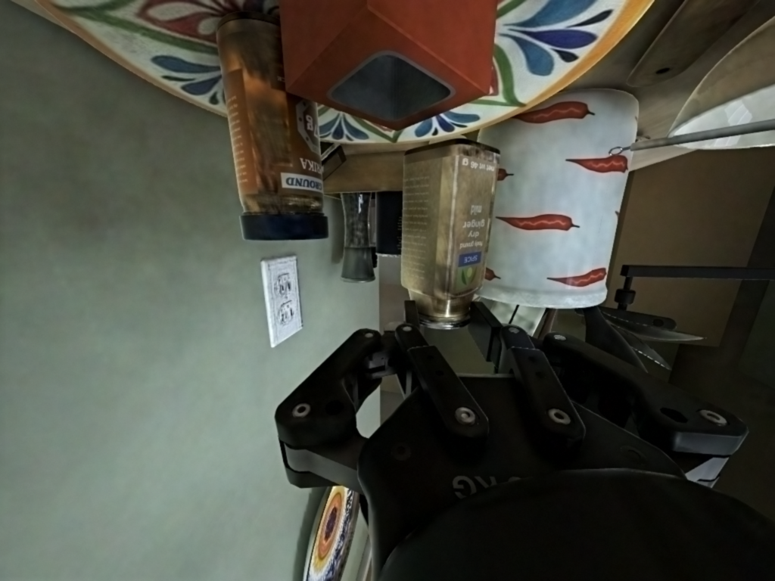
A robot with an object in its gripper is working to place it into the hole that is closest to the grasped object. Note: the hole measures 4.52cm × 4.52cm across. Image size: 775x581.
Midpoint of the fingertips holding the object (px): [441, 313]

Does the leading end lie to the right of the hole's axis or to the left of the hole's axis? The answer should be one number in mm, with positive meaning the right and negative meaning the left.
33

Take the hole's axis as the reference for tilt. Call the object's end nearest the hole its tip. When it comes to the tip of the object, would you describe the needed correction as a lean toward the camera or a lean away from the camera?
Away
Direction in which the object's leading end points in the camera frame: [0.01, -0.95, -0.30]

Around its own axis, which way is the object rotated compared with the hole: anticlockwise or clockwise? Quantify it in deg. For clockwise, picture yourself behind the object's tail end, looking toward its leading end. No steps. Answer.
Anticlockwise, 1°

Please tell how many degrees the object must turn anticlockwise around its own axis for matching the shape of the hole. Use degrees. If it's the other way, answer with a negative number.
-1
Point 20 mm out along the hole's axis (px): [389, 140]
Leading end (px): [451, 150]
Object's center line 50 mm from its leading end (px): [444, 238]
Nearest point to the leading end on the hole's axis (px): [389, 138]
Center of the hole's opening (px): [390, 94]

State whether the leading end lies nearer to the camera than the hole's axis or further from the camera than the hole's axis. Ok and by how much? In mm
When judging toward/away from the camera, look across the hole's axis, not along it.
Further, 23 mm

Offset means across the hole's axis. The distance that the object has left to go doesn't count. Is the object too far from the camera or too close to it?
Too far from the camera, by 23 mm.

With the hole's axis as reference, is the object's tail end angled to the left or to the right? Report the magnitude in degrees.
Left, 1°
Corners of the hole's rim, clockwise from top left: [325, 96], [386, 48], [456, 93], [392, 122]
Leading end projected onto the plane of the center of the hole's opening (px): [453, 112]
